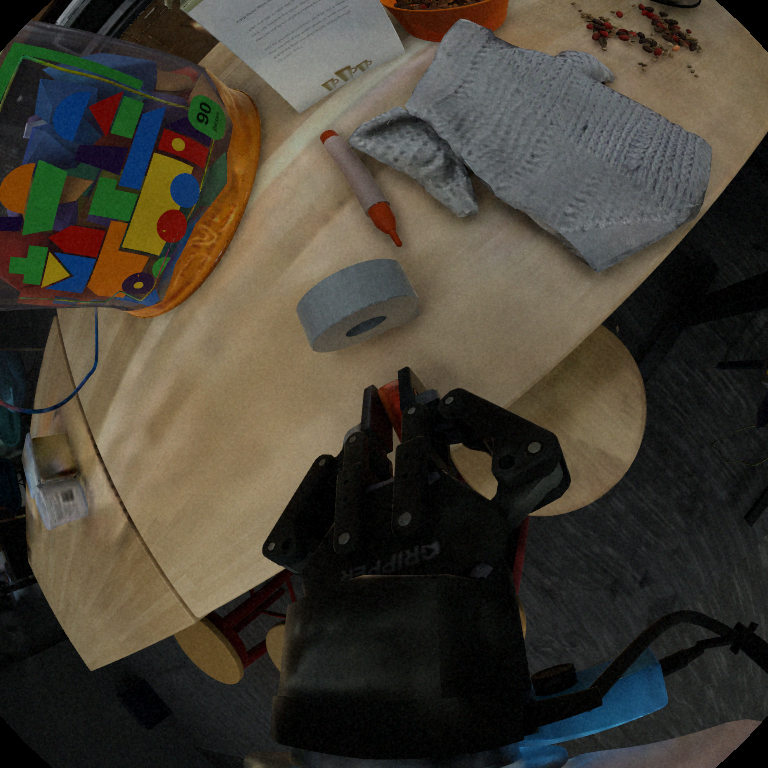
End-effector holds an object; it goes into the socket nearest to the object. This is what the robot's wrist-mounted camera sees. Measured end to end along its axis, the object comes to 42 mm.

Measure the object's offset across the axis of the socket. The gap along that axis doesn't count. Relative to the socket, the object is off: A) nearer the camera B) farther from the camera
B
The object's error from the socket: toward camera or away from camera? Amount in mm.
Away from camera, 14 mm.
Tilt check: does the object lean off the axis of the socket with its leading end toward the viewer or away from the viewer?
Away
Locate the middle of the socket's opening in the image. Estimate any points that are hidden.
[366, 326]
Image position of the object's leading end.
[392, 383]
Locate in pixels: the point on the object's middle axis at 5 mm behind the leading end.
[396, 391]
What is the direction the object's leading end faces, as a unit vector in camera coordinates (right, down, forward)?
[-0.40, -0.90, 0.18]
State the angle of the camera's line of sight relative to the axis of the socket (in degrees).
75°
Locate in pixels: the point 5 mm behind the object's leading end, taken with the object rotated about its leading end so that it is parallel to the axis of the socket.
[396, 391]
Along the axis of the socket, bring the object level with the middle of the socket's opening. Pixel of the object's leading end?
[368, 331]
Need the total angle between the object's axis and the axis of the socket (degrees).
6°
